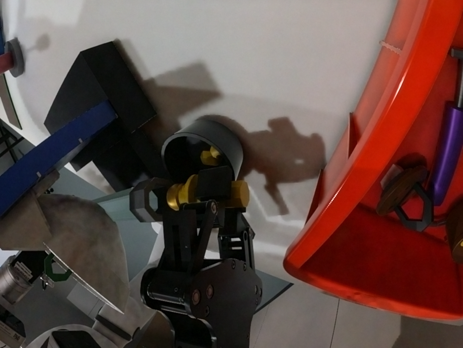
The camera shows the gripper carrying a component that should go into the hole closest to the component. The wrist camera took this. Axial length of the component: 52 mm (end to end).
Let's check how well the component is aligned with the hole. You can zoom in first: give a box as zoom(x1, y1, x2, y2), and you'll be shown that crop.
zoom(100, 110, 280, 290)
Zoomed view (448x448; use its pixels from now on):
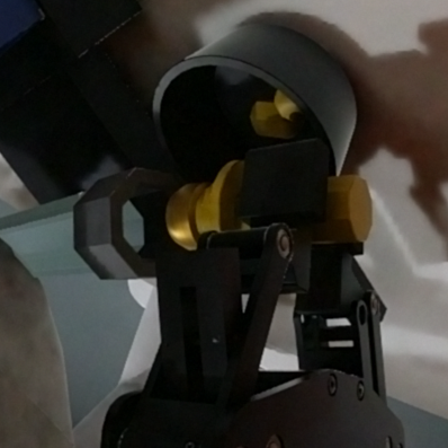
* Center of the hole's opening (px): (154, 222)
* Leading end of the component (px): (182, 217)
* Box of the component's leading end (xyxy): [163, 188, 199, 246]
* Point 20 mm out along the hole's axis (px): (203, 213)
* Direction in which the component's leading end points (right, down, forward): [-0.91, 0.09, 0.40]
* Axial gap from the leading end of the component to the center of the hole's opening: 3 mm
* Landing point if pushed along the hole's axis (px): (175, 218)
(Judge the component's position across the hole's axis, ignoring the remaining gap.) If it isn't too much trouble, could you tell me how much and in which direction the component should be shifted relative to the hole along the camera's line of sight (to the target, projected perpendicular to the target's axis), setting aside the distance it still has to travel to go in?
7 mm toward the camera
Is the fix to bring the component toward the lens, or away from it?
Toward the lens, 7 mm.
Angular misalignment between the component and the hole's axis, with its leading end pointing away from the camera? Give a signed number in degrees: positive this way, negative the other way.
-11.5
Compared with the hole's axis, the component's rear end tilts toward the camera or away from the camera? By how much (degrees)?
Away, 11.5°
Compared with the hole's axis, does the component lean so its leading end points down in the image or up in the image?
Up
